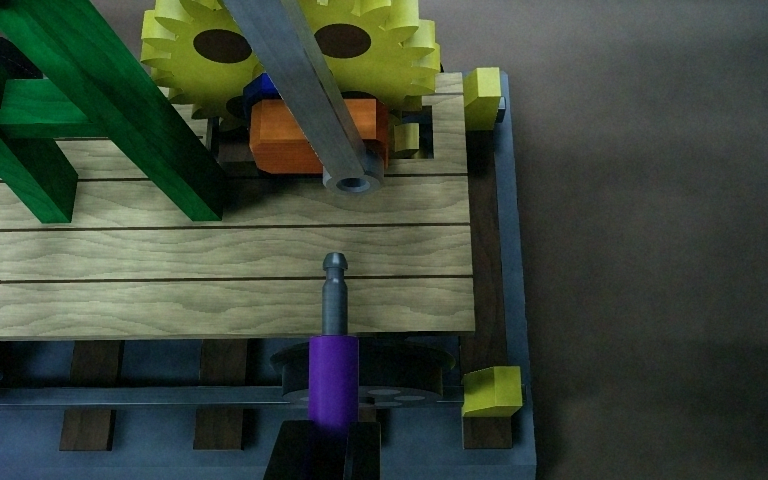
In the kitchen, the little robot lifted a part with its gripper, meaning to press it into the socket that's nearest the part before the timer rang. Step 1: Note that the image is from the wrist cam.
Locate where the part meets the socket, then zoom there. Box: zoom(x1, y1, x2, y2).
zoom(190, 90, 480, 380)
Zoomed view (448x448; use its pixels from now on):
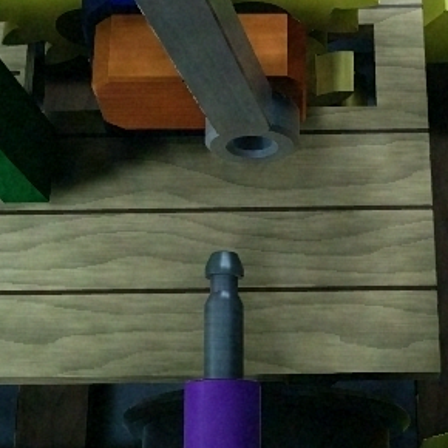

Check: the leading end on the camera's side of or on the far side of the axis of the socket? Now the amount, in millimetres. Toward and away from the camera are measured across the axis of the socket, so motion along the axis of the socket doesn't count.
camera's side, 0.3 mm

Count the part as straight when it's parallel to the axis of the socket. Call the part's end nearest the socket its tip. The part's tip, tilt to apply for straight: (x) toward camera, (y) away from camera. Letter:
y

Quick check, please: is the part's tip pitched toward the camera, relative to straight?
Yes

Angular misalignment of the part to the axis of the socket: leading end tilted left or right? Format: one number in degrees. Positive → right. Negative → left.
0
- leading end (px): (224, 253)
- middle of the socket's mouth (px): (252, 146)
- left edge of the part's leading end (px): (207, 253)
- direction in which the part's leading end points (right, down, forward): [-0.01, -0.97, 0.24]
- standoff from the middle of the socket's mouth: 18.1 mm
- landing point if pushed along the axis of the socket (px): (225, 145)
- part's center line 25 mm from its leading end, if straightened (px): (221, 416)
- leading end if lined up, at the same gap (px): (251, 254)
